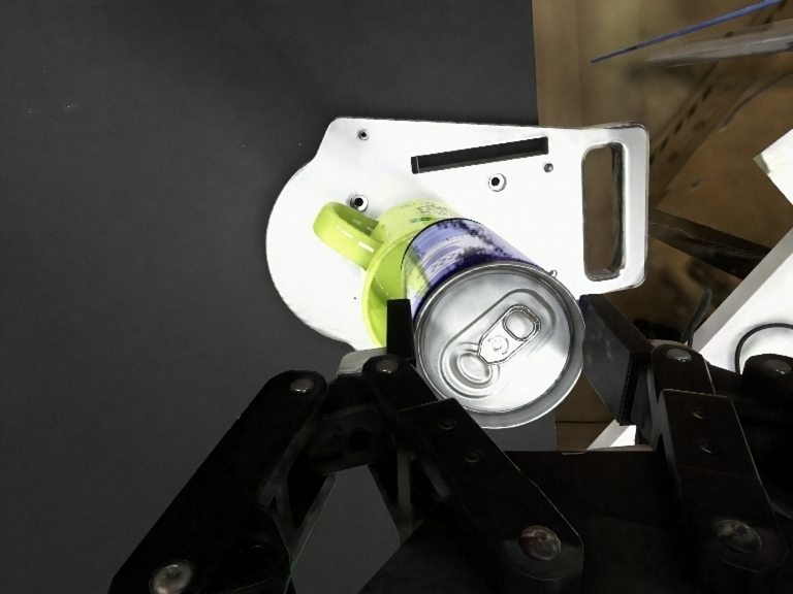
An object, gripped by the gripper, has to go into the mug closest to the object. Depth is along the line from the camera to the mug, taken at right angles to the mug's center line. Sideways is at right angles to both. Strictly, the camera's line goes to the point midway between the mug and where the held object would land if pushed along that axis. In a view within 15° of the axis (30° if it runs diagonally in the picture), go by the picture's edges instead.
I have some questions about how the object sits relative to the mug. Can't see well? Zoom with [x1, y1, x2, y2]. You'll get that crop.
[220, 0, 670, 450]
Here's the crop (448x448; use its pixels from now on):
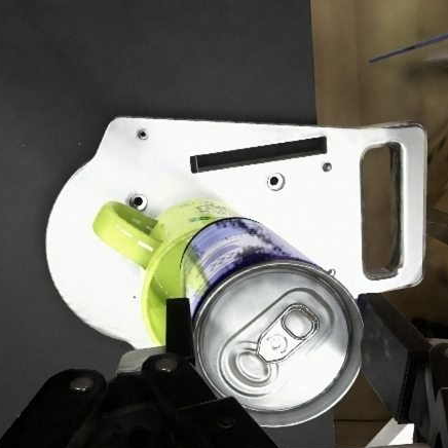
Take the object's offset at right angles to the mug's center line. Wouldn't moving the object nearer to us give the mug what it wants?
No
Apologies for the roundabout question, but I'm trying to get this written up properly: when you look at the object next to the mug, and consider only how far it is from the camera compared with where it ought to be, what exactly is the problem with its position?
It's too close to the camera
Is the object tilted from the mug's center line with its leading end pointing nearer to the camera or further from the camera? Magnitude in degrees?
Further, 5 degrees
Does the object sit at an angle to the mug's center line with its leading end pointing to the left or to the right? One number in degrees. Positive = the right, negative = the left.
1
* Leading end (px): [233, 271]
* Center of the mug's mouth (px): [220, 303]
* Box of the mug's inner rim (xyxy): [147, 231, 292, 369]
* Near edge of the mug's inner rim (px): [186, 239]
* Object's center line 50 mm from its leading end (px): [249, 298]
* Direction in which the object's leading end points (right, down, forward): [-0.02, -0.26, 0.97]
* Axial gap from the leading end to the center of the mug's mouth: 28 mm
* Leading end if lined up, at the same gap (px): [229, 322]
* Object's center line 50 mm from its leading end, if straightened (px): [256, 307]
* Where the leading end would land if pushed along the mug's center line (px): [224, 256]
